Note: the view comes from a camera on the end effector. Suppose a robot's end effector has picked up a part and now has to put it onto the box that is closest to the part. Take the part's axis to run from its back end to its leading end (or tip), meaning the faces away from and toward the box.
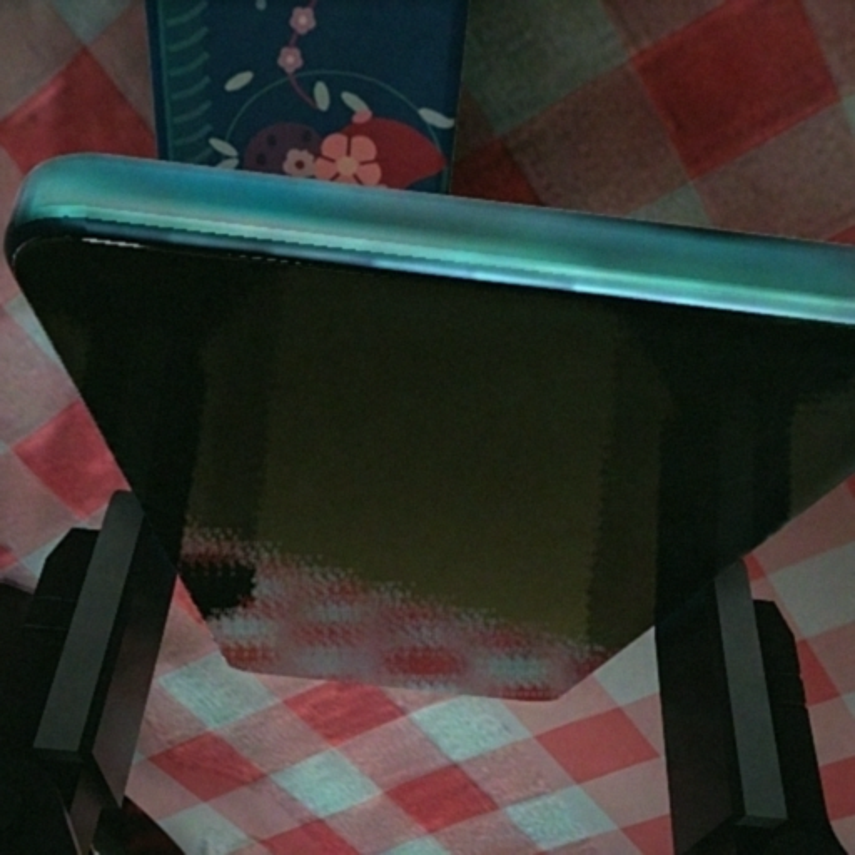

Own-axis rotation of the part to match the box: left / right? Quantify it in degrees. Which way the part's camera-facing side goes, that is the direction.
Left, 2 degrees
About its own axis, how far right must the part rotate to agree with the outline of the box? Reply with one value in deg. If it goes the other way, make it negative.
-2
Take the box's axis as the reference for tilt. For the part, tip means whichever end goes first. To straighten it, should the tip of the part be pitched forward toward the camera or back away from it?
The tip should be pitched back away from the camera.
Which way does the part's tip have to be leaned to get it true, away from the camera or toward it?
Away
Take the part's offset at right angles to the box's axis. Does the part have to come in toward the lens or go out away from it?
in
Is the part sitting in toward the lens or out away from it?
out
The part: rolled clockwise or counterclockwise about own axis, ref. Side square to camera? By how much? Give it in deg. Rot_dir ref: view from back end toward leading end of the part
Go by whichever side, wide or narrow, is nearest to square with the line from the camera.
Clockwise, 4 degrees
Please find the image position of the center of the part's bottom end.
(426, 541)
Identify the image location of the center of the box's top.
(301, 269)
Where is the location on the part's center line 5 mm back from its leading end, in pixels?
(423, 574)
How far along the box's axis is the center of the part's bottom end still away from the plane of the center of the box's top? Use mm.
51.8 mm
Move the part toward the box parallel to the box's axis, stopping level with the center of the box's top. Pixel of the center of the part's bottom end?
(438, 359)
